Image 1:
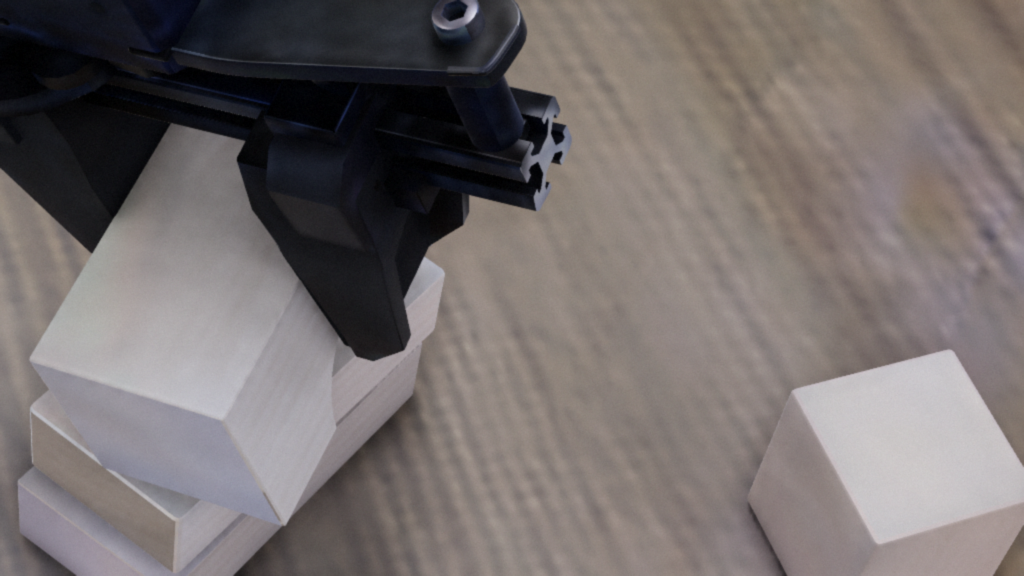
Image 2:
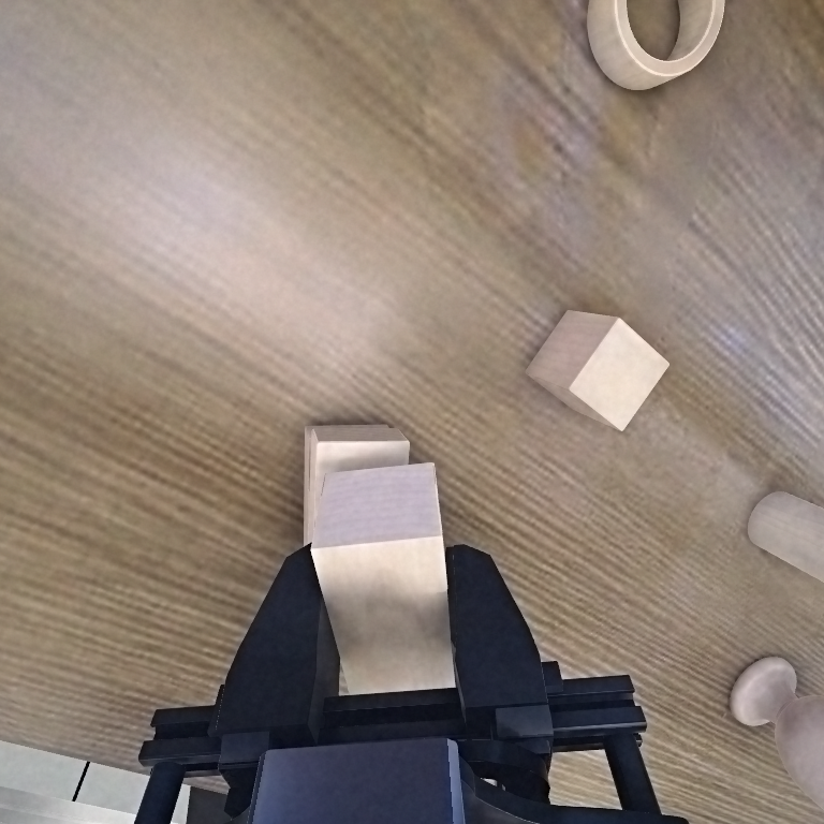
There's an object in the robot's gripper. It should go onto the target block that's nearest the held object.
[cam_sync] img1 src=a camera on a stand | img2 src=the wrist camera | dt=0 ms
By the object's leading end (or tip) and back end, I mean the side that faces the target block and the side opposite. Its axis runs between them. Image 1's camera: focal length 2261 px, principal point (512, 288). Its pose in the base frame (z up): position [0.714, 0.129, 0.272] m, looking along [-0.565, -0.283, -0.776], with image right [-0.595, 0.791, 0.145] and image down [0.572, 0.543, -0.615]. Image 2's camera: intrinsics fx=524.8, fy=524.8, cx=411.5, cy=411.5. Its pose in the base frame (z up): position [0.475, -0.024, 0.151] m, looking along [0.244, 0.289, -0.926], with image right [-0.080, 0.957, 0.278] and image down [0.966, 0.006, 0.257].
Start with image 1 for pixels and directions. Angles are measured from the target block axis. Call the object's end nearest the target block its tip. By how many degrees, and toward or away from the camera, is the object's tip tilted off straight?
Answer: 5.3 degrees, away from the camera.
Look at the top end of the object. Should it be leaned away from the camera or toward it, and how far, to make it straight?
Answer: Away from the camera, 5.3 degrees
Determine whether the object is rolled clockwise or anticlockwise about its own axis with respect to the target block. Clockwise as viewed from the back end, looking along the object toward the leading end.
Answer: anticlockwise
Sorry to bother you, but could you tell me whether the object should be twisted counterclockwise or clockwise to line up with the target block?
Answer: Clockwise
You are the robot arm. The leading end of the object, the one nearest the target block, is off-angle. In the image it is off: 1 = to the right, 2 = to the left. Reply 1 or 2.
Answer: 1
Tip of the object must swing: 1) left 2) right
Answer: 1
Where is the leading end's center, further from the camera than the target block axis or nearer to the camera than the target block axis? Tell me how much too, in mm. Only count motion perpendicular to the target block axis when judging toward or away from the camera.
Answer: nearer, 4.5 mm
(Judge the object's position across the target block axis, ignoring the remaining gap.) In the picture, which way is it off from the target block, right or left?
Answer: right
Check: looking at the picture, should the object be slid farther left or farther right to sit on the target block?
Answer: Farther left
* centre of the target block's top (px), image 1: (245, 334)
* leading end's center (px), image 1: (292, 313)
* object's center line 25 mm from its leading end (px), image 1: (241, 213)
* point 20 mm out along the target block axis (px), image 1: (253, 249)
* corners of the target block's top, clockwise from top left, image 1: (23, 404), (304, 169), (450, 270), (179, 523)
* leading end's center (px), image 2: (392, 551)
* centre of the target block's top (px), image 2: (359, 534)
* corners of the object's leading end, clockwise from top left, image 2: (324, 472), (434, 461), (449, 615), (359, 624)
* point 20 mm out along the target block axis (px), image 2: (372, 567)
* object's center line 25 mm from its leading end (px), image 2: (393, 622)
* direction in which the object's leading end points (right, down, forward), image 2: [-0.03, -0.50, 0.87]
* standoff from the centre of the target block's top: 12.0 mm
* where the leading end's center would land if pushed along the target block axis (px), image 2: (383, 532)
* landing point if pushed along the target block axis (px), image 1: (287, 363)
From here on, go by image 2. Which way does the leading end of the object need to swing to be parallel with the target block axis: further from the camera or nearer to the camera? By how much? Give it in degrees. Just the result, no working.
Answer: further, 9.1°
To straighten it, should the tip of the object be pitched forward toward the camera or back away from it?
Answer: The tip should be pitched back away from the camera.
